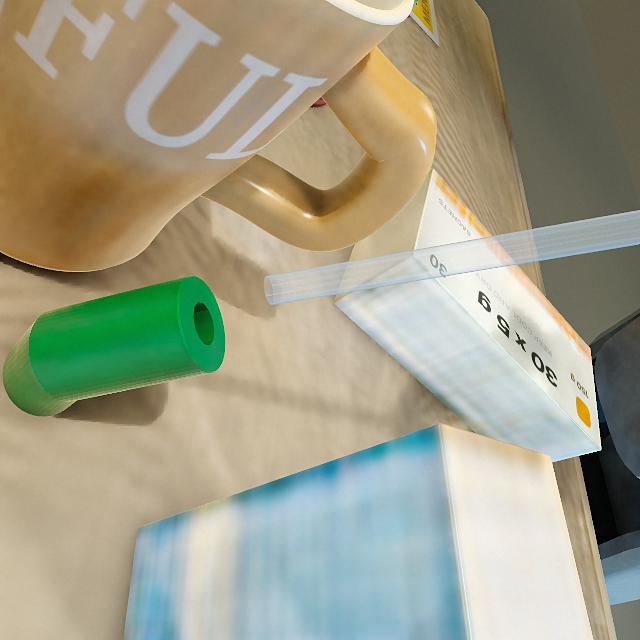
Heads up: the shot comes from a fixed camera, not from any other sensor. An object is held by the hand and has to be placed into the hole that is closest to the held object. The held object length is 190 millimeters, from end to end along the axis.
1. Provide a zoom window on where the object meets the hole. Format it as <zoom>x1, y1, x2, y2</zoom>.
<zoom>120, 140, 370, 390</zoom>
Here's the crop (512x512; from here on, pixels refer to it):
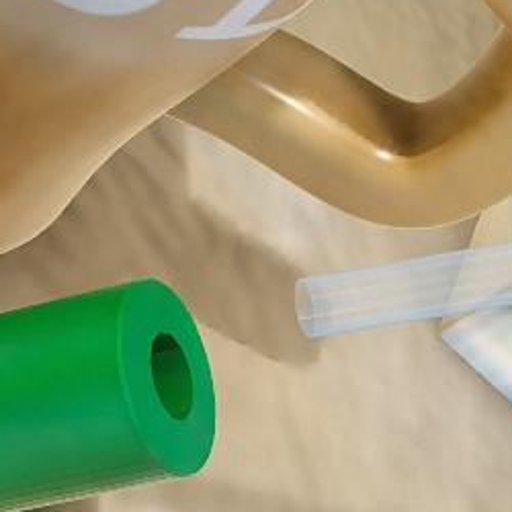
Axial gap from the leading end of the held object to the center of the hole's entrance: 17.9 mm
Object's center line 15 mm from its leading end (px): [415, 289]
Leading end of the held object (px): [304, 308]
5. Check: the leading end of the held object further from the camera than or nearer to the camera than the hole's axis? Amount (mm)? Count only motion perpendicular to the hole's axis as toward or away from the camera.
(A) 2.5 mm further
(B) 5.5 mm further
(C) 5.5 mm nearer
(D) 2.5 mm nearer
B
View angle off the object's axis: 73°
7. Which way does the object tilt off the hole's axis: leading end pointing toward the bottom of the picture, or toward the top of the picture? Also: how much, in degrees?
3° up
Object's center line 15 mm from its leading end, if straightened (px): [413, 283]
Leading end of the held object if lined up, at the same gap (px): [300, 347]
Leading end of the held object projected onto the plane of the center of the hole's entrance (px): [180, 337]
